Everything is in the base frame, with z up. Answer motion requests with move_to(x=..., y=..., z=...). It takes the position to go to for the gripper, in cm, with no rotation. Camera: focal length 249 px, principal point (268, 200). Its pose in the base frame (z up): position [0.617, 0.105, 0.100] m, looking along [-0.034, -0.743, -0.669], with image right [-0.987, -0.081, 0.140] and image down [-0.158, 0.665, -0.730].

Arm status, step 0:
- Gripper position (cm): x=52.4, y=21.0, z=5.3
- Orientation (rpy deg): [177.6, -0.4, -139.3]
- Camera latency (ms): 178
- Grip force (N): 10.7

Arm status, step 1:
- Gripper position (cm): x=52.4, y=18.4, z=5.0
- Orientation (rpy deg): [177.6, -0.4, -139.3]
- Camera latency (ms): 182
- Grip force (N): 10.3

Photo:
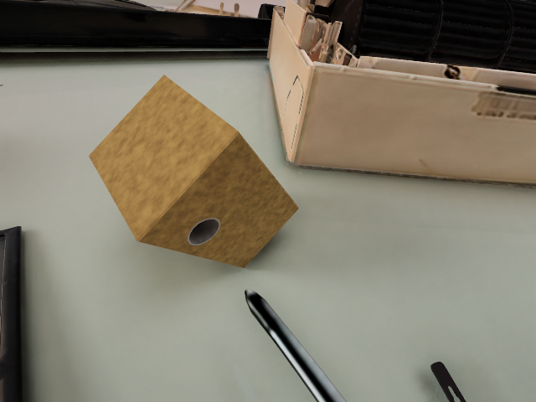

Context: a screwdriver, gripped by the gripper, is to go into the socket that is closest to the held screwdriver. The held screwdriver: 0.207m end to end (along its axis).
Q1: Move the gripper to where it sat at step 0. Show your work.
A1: Now at x=52.4, y=18.4, z=5.0
Move by x=0.0, y=2.6, z=0.3
x: 52.4 + 0.0 = 52.4
y: 18.4 + 2.6 = 21.0
z: 5.0 + 0.3 = 5.3
Answer: move_to(x=52.4, y=21.0, z=5.3)
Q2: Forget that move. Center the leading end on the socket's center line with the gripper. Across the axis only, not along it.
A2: move_to(x=52.4, y=18.4, z=5.3)
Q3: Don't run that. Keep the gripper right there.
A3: move_to(x=52.4, y=18.4, z=5.0)
